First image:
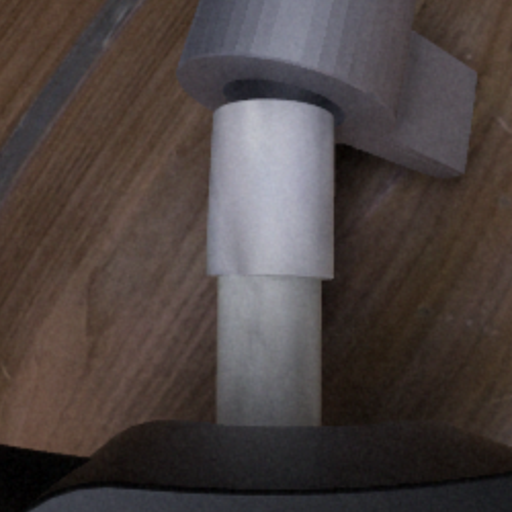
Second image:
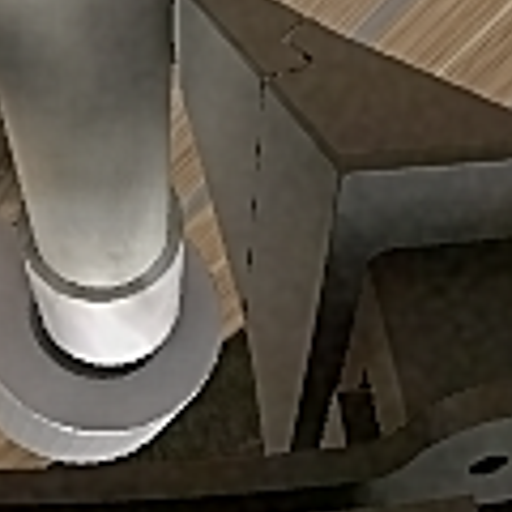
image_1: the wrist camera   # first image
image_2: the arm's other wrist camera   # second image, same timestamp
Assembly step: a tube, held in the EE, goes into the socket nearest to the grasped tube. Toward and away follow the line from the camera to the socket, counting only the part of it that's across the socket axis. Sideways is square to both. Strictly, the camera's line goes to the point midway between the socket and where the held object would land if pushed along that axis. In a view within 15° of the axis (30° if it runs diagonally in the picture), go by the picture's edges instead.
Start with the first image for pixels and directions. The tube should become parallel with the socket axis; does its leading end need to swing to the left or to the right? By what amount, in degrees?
11.6° right

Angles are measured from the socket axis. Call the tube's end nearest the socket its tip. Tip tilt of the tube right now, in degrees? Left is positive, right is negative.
+11.6°

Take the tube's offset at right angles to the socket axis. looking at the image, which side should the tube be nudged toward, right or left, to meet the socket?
right

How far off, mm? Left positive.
2 mm

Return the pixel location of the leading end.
(273, 117)

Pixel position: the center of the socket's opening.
(283, 105)

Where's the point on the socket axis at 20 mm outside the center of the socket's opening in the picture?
(266, 174)

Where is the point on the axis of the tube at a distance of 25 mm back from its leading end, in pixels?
(271, 206)

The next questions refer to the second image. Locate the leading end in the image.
(109, 298)

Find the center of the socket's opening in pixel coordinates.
(99, 310)

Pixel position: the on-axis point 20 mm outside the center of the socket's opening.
(113, 282)

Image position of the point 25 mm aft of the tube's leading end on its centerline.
(104, 259)

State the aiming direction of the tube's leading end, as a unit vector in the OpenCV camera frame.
[0.06, 0.54, 0.84]

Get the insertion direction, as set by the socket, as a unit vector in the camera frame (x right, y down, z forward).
[-0.14, 0.53, 0.84]

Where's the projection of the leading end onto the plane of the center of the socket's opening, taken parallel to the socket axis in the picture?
(107, 303)

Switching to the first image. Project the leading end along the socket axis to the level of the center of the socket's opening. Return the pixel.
(276, 106)
